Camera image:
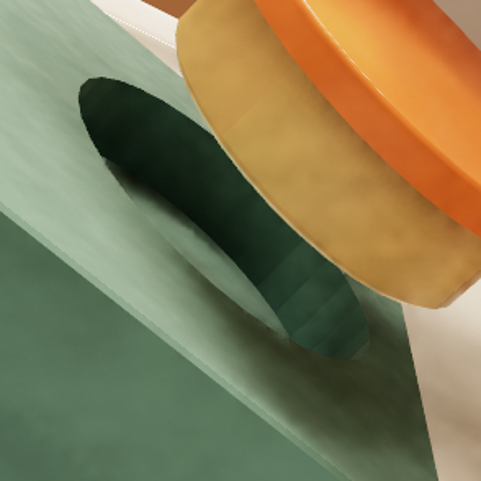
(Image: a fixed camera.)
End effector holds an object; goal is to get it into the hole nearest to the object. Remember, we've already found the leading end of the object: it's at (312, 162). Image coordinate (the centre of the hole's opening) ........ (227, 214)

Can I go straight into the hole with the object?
No. Swing the object's rear end 3° left and 4° to the far side, pivoting on its leading end. Shift the object 4 mm left and 9 mm to the far side. Then guide it straight in.
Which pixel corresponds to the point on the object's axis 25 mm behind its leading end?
(415, 66)
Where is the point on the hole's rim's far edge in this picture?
(263, 179)
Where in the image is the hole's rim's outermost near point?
(184, 257)
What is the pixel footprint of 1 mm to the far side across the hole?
1.6
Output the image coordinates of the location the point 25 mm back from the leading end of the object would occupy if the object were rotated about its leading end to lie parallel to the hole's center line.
(412, 60)
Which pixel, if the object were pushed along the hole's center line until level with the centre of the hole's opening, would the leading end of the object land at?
(235, 242)
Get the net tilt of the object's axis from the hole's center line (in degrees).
5°
